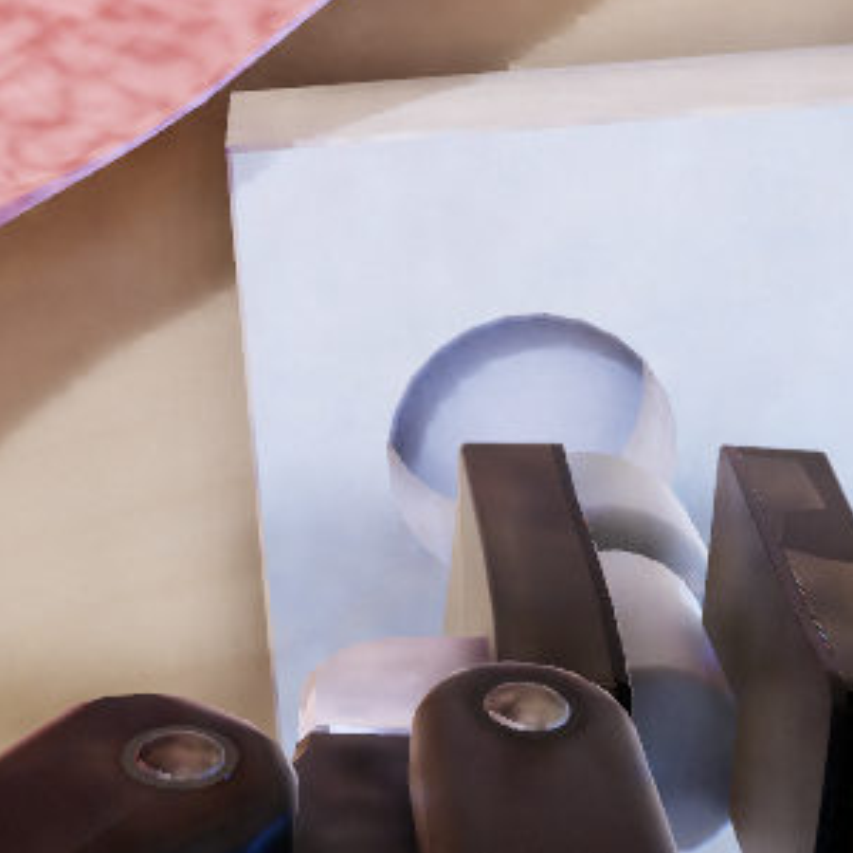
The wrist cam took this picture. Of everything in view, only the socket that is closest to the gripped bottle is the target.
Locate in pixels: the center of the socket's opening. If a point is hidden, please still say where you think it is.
(532, 453)

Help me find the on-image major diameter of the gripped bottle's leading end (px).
238 px

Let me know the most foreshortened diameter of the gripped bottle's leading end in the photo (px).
222 px

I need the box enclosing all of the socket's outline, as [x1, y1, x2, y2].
[386, 312, 677, 589]

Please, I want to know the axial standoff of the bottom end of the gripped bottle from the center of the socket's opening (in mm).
10.2 mm

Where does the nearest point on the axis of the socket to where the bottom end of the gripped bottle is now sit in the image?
(545, 492)

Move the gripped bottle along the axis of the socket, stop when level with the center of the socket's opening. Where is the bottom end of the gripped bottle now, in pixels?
(562, 517)

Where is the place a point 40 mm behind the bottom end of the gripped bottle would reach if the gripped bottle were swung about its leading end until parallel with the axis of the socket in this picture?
(647, 770)

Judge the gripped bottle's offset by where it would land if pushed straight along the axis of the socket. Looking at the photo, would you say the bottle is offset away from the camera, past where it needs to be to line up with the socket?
Yes

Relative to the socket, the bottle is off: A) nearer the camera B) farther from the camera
B

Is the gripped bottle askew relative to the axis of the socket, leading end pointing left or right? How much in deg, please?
0 deg

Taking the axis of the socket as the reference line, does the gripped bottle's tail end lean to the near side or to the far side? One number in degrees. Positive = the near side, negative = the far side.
1

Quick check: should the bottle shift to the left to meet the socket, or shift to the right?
It should shift to the left.

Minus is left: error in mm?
0.7 mm
